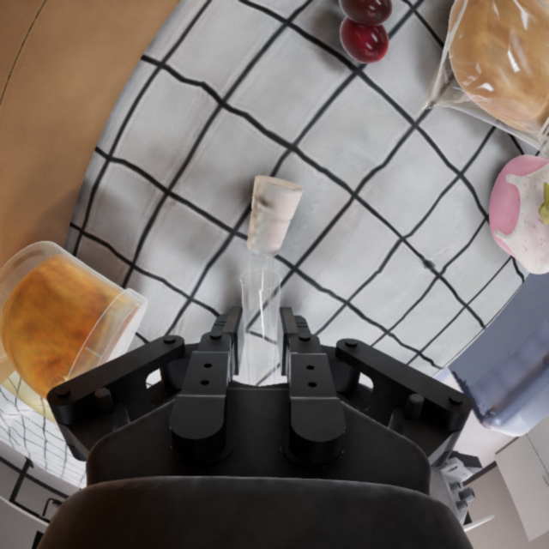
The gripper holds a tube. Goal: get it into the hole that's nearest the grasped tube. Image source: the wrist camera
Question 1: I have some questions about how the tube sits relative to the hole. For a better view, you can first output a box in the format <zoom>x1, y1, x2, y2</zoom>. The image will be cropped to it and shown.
<zoom>200, 200, 330, 330</zoom>
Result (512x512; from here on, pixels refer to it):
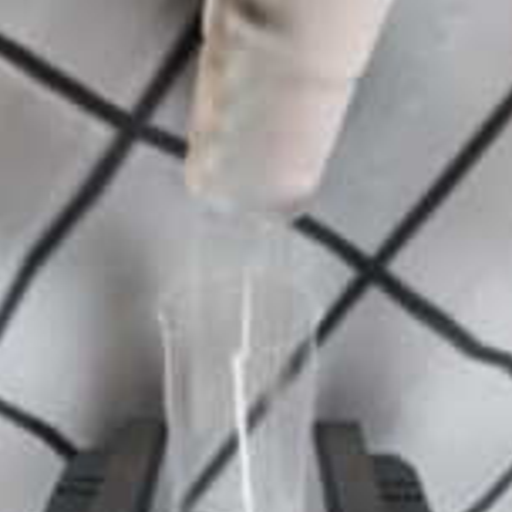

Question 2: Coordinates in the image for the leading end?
(240, 214)

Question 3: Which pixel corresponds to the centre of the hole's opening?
(245, 194)

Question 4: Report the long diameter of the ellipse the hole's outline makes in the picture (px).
114

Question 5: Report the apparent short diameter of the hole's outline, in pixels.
42

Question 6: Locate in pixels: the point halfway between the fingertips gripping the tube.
(240, 502)

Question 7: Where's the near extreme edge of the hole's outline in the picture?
(240, 216)

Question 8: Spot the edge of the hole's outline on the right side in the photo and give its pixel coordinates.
(301, 208)

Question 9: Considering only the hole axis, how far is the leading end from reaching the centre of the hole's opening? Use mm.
3.7 mm

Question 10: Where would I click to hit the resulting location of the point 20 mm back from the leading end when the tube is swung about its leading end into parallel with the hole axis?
(206, 354)

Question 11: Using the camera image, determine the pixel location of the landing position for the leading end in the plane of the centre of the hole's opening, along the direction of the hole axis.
(247, 186)

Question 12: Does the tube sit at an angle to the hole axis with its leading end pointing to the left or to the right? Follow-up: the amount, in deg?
13 degrees left

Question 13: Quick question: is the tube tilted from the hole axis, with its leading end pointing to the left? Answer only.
Yes

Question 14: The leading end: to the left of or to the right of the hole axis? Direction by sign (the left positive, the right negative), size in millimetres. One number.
0.0
